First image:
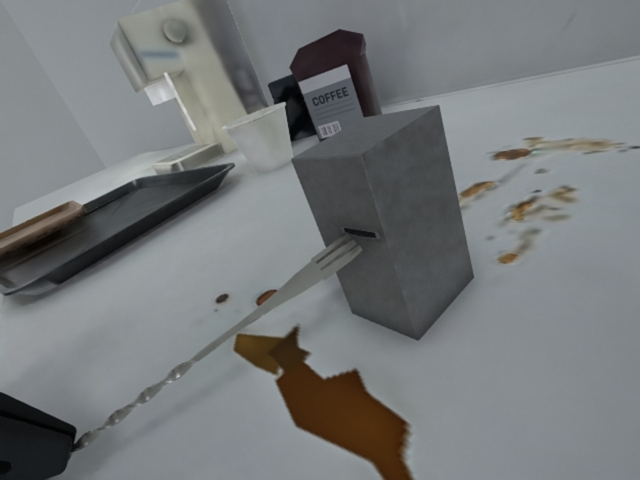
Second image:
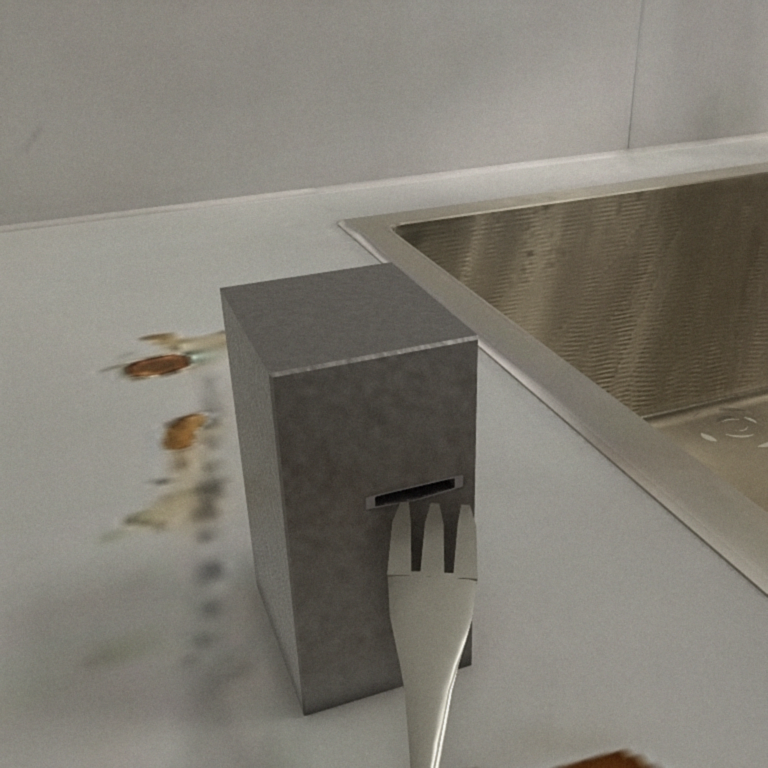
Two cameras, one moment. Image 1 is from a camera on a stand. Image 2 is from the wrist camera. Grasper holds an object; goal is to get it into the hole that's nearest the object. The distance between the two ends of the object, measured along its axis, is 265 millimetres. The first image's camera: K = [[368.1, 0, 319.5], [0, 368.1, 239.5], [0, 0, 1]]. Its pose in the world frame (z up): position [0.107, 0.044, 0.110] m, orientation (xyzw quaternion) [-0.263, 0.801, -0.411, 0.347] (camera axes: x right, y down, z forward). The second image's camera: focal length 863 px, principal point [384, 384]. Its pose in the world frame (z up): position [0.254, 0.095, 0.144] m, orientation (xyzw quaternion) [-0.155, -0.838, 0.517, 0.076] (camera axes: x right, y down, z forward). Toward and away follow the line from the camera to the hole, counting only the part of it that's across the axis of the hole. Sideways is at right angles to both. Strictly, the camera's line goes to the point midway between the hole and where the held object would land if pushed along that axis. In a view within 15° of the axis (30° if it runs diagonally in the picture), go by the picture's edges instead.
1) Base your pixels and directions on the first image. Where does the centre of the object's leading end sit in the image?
[354, 241]
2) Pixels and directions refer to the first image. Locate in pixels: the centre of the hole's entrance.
[359, 233]
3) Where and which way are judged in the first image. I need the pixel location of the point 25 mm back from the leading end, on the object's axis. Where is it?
[298, 282]
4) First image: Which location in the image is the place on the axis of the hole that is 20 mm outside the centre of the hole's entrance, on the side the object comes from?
[322, 262]
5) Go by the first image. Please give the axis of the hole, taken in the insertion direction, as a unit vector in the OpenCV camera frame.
[0.70, -0.52, 0.48]
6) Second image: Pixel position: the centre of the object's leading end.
[434, 505]
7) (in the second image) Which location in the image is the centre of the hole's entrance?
[415, 493]
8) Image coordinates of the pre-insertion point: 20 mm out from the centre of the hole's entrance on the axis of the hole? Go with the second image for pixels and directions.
[459, 553]
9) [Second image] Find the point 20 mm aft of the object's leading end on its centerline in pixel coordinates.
[431, 592]
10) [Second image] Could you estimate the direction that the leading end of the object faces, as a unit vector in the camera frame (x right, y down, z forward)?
[0.07, -0.63, 0.77]
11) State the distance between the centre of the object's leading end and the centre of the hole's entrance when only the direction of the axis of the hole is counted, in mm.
4.9
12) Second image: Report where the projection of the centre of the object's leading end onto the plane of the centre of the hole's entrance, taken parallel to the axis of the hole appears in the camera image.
[424, 492]
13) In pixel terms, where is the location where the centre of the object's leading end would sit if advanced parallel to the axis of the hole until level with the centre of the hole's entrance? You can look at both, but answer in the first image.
[363, 234]
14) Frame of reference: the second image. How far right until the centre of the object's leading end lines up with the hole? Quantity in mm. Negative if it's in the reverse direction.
-1.6
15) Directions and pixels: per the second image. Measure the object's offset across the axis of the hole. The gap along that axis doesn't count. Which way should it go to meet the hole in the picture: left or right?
Left
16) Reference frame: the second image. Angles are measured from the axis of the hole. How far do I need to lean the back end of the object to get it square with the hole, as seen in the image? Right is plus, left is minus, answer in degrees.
27°
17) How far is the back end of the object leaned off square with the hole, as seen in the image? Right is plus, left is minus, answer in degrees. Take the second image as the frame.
-27°
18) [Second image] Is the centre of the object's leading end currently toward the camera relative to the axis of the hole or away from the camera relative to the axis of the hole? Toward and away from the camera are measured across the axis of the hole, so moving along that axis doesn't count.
away
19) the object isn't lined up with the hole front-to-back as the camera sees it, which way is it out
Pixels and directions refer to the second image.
back, away from the camera
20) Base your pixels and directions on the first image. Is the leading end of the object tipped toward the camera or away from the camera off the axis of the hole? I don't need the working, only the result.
toward
